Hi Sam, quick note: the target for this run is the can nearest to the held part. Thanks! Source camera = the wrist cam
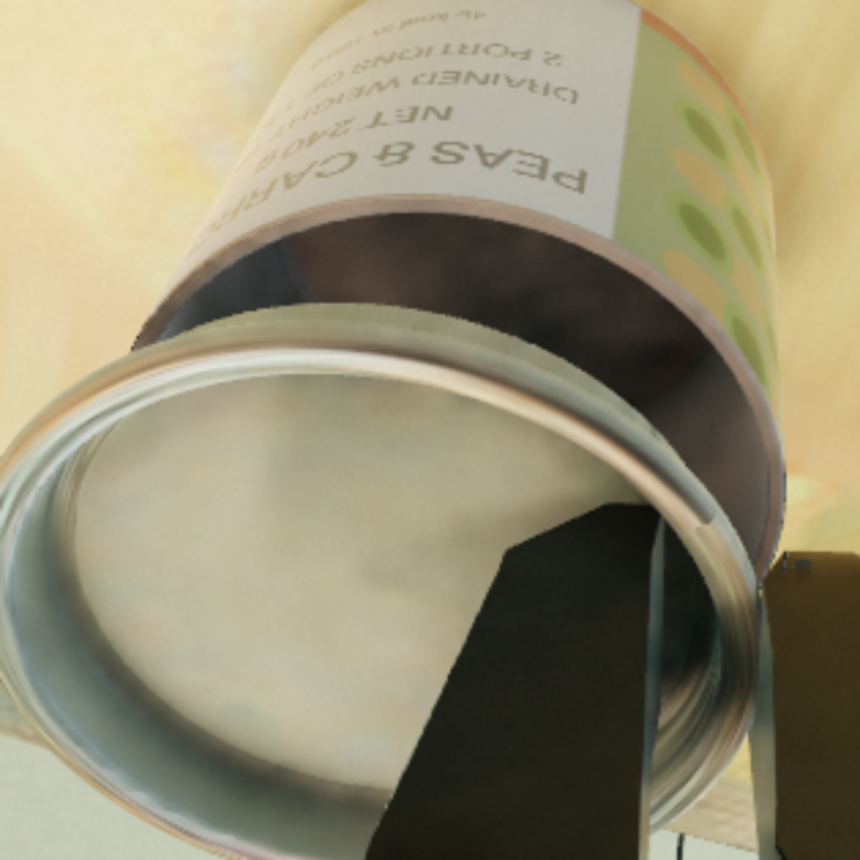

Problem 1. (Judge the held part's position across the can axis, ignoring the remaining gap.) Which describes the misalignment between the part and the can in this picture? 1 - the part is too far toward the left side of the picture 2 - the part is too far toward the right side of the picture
1
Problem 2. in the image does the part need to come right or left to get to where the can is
right
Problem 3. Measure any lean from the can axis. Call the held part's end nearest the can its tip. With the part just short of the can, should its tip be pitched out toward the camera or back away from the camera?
Back away from the camera
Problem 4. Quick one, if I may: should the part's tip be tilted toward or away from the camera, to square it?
Away
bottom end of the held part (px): [390, 579]
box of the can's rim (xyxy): [129, 215, 764, 718]
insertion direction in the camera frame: [0.02, -0.57, 0.82]
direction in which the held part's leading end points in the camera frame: [0.02, -0.61, 0.79]
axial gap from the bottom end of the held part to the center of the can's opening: 13.1 mm
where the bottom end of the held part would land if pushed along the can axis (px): [414, 487]
